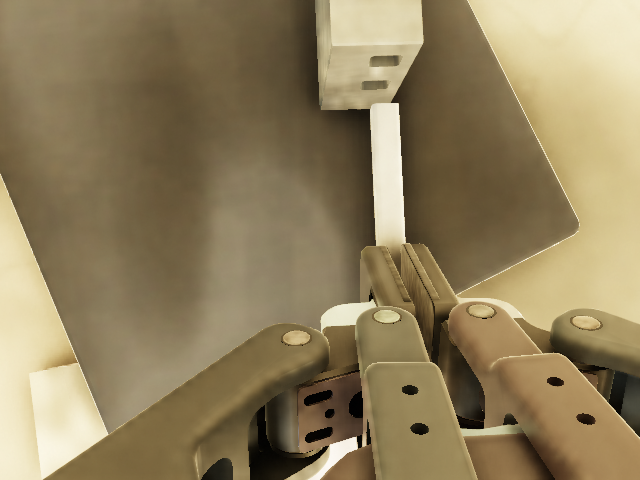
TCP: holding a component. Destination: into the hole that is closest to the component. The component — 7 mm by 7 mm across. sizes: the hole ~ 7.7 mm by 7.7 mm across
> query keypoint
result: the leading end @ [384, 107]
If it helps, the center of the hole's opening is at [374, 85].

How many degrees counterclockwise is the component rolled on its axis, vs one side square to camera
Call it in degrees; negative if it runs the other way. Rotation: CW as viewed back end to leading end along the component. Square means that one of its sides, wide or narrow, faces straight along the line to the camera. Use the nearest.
-9

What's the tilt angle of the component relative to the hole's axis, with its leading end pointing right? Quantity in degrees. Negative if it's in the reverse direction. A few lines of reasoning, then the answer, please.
Leading end at [384, 107]
30 mm back along its center line: [389, 218]
If it were straight, that would be at [389, 218]
The difference has a component of 0.5 px left
At about 3.82 px/mm, that's 0.5 / 3.82 = 0.1 mm
Its back end leans asin(0.1 / 30) = 0° that way
Answer: 0

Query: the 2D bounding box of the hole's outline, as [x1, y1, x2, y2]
[358, 80, 391, 89]

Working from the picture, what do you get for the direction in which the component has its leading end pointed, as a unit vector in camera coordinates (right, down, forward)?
[-0.04, -1.00, 0.09]

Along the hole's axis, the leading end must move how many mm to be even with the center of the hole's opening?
6.1 mm

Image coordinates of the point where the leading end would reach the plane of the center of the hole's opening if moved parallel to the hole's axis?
[382, 84]

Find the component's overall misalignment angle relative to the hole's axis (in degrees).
0
